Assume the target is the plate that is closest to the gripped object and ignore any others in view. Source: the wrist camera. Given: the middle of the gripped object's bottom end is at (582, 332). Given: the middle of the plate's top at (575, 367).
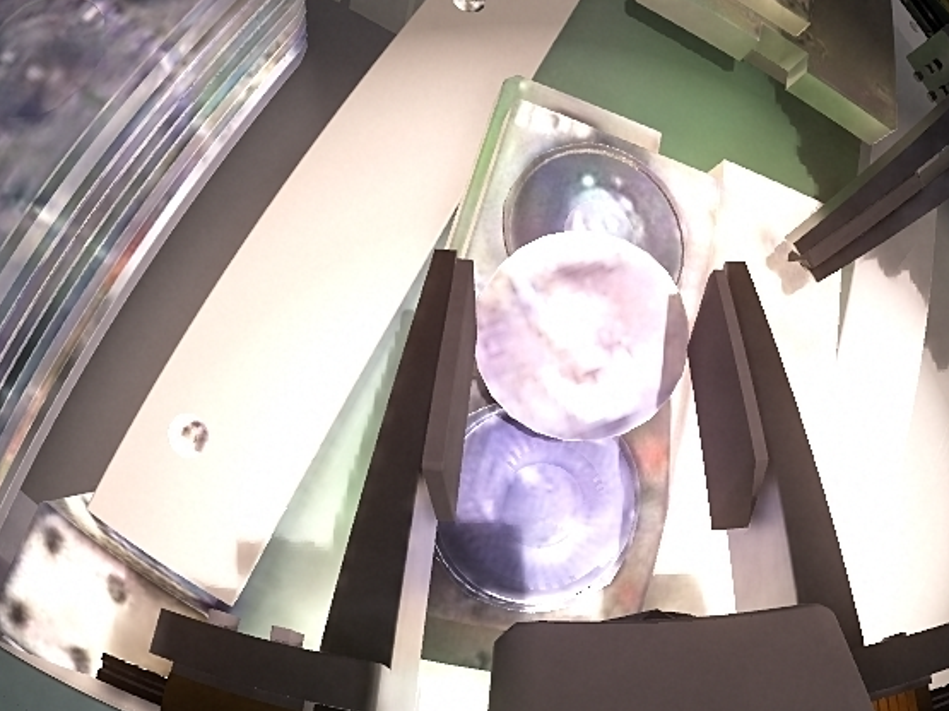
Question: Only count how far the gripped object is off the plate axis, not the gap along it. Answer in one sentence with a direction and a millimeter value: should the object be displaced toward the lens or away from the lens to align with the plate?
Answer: It should be displaced 1.2 mm away from the lens.

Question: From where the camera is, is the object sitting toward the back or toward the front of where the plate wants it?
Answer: front

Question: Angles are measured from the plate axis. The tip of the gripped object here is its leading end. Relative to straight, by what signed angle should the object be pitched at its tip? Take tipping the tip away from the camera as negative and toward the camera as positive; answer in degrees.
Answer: +15°

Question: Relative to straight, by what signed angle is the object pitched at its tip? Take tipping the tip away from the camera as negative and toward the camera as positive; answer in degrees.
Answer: -15°

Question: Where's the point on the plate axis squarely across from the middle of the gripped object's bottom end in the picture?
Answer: (598, 360)

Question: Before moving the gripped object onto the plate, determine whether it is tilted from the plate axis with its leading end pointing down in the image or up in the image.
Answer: down

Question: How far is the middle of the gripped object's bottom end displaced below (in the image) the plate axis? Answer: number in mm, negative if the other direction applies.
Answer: -6.6

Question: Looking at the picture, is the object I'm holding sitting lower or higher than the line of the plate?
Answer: higher

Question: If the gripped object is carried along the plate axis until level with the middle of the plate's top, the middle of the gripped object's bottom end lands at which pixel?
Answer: (560, 342)

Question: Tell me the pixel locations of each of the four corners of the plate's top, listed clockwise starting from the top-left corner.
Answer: (515, 94), (723, 177), (635, 647), (360, 601)

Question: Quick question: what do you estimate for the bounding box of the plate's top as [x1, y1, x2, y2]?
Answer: [360, 94, 723, 647]

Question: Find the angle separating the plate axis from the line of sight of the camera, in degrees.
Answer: 22

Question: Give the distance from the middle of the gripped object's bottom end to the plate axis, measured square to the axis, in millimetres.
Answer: 6.8
